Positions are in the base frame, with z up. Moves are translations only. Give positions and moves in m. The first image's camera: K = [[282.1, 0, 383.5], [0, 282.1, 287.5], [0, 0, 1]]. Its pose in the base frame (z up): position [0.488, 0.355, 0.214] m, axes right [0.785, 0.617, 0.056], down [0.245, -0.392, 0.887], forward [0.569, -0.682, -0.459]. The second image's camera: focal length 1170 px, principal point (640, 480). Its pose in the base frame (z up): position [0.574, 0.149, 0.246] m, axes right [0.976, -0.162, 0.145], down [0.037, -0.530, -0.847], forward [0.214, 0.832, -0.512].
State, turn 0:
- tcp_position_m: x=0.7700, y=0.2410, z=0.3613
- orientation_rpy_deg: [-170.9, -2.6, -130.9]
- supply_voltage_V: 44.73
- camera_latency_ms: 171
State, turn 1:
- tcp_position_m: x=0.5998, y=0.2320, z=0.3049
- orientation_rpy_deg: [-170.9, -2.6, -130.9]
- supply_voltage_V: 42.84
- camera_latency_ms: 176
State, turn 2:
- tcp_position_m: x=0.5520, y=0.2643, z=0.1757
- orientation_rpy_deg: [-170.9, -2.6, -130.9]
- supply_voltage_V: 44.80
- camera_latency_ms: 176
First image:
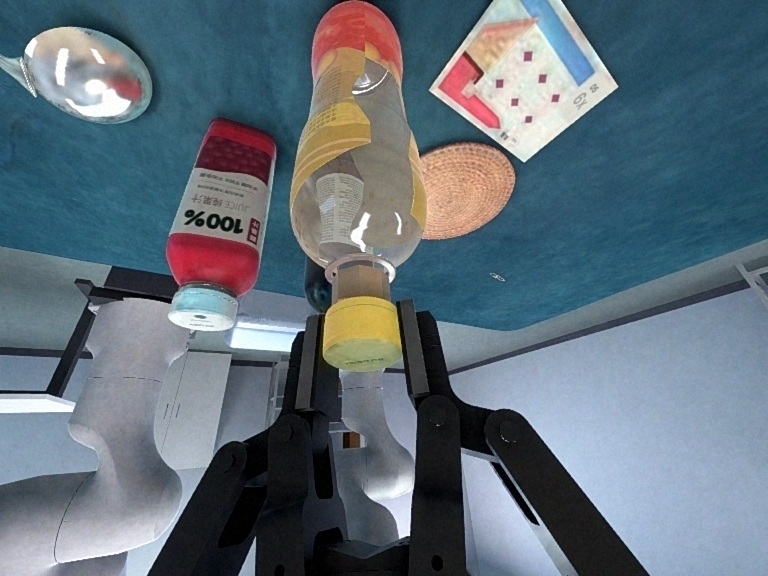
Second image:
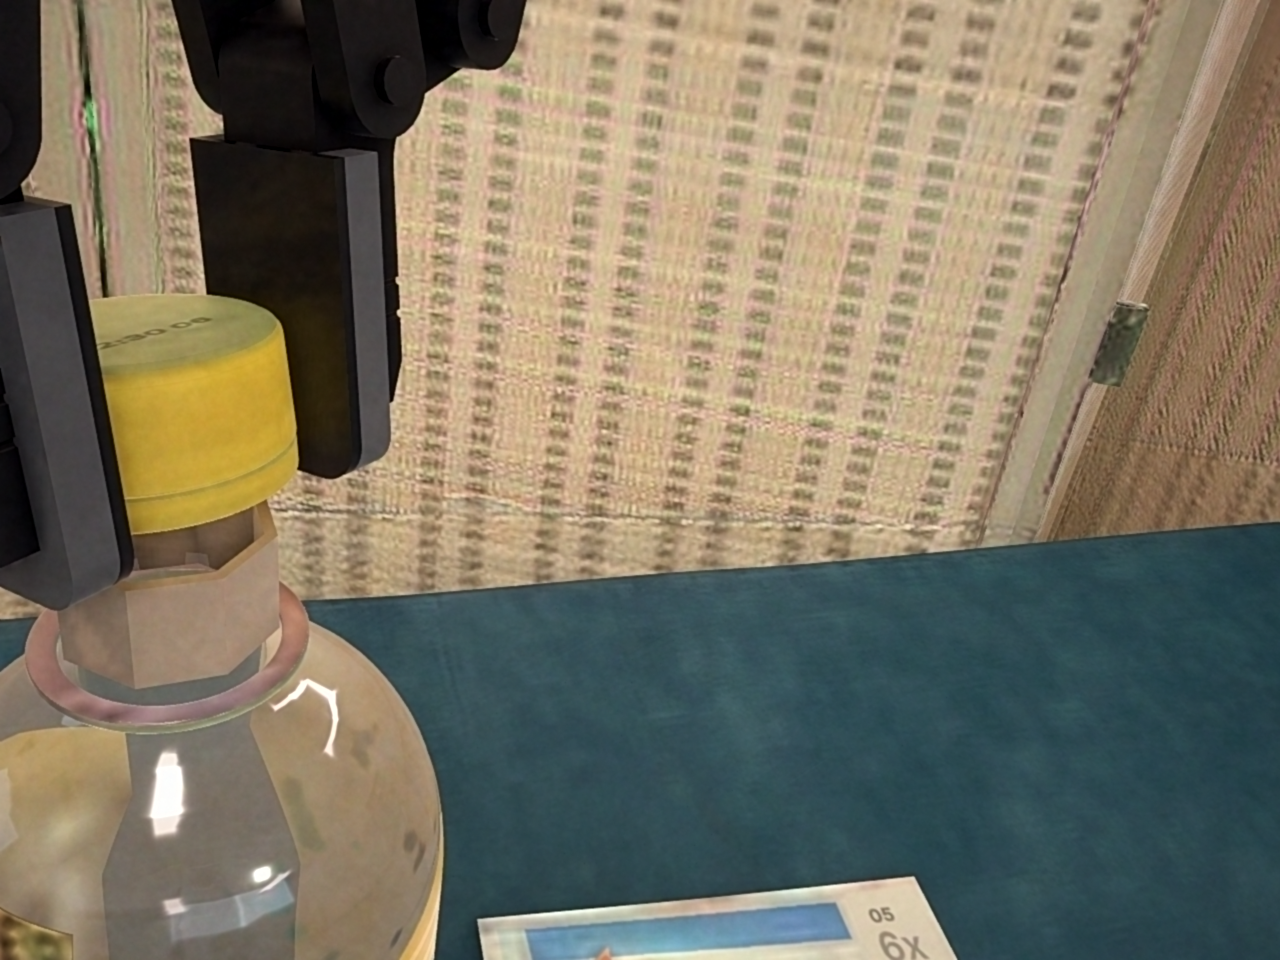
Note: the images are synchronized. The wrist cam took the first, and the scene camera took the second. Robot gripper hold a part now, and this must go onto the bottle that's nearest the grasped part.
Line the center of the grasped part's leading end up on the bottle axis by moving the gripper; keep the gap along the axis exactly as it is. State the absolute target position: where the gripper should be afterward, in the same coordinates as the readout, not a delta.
x=0.5525, y=0.2625, z=0.1757

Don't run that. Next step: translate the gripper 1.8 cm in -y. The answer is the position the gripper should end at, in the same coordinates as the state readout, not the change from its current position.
x=0.5520, y=0.2463, z=0.1757

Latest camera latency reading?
176 ms

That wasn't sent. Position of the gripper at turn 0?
x=0.7700, y=0.2410, z=0.3613
